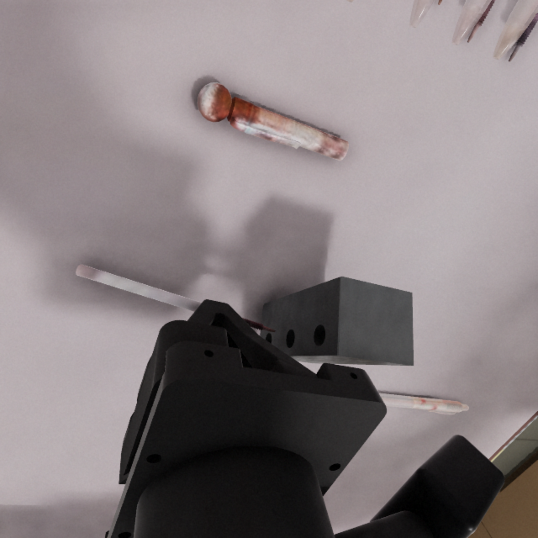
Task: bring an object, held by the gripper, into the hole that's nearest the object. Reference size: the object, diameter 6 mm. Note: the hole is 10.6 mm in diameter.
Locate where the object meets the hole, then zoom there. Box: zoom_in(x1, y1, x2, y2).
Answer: zoom_in(210, 290, 310, 390)
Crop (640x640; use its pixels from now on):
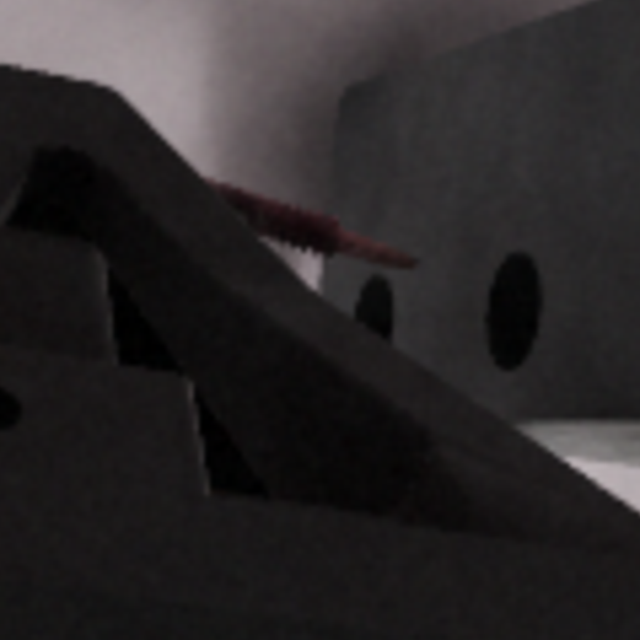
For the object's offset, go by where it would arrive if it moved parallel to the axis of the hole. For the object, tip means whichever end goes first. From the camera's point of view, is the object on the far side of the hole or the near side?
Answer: The far side
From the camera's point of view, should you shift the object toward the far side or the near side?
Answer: The near side
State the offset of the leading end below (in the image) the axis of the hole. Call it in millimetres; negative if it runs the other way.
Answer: -2.7
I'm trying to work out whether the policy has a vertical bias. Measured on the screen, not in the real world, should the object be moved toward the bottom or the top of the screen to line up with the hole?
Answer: Bottom
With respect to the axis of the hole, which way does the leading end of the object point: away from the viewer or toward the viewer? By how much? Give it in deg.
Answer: 9.5° toward
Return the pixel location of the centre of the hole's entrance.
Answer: [513, 310]
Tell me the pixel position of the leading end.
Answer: [418, 265]
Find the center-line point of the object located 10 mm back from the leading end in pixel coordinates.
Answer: [313, 232]
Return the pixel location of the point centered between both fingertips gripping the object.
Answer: [24, 118]
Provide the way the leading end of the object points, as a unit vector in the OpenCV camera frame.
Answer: [0.93, 0.32, 0.18]
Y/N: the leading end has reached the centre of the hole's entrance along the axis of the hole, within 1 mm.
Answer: No
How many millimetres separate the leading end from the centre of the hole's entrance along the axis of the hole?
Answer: 7.1 mm
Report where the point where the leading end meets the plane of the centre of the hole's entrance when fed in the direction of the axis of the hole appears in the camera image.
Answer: [489, 276]
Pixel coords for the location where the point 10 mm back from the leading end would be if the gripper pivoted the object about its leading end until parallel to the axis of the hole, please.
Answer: [315, 250]
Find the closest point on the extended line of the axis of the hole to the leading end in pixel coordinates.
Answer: [440, 300]
